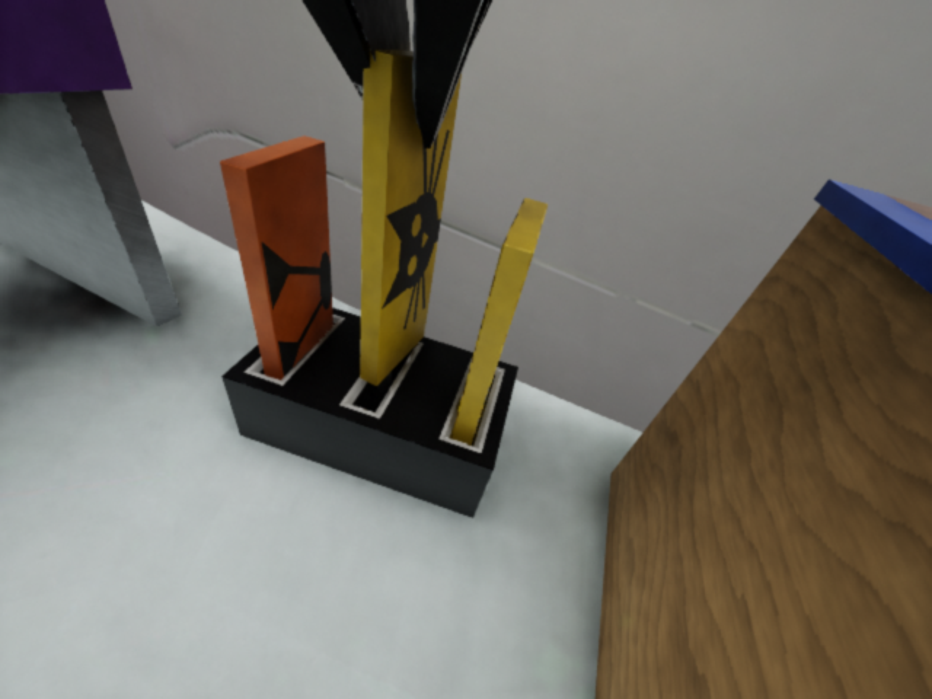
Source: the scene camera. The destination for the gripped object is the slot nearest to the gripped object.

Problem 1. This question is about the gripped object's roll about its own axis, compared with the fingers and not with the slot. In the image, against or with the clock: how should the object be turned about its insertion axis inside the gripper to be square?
against the clock
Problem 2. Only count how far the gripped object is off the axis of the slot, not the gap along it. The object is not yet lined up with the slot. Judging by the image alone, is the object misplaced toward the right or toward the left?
Toward the right
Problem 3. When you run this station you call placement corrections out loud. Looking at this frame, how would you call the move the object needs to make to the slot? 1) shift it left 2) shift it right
1
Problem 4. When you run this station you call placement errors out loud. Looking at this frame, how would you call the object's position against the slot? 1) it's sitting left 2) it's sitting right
2
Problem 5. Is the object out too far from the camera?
Yes
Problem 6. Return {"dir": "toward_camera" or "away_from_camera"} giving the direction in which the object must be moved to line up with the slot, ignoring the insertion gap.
{"dir": "toward_camera"}
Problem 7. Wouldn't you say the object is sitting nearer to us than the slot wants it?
No
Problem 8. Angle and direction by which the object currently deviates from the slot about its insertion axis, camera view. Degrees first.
9° clockwise
